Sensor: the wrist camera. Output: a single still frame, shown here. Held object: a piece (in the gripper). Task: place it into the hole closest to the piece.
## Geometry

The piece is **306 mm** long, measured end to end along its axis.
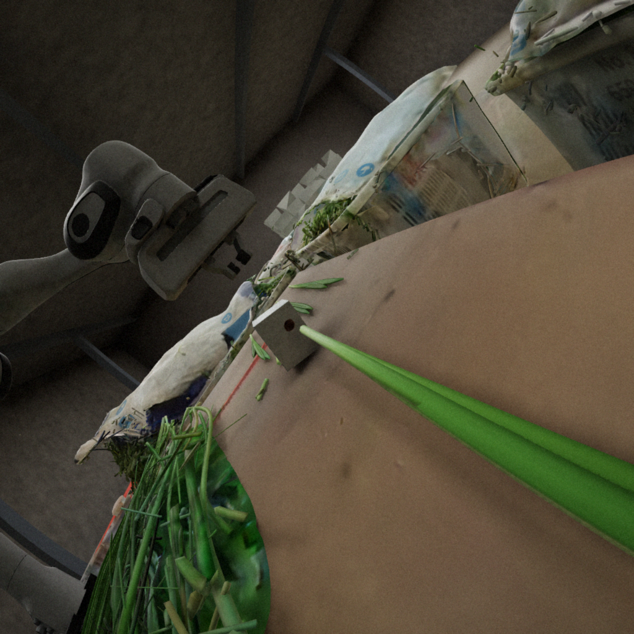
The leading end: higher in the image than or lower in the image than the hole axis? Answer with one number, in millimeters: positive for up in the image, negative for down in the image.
-0.8

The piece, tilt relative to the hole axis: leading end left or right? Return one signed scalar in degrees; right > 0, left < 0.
-1

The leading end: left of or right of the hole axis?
Right

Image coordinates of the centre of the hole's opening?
(289, 325)

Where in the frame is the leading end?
(302, 329)

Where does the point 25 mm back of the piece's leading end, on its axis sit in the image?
(313, 335)

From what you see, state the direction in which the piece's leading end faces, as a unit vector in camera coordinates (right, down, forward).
[-0.24, -0.08, 0.97]

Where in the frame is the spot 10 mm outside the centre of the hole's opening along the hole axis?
(291, 327)

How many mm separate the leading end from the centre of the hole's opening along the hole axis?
Unclear when looking along the axis: about 2 to 22 mm. A look from the side would settle it.

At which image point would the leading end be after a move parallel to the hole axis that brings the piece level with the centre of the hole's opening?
(298, 326)
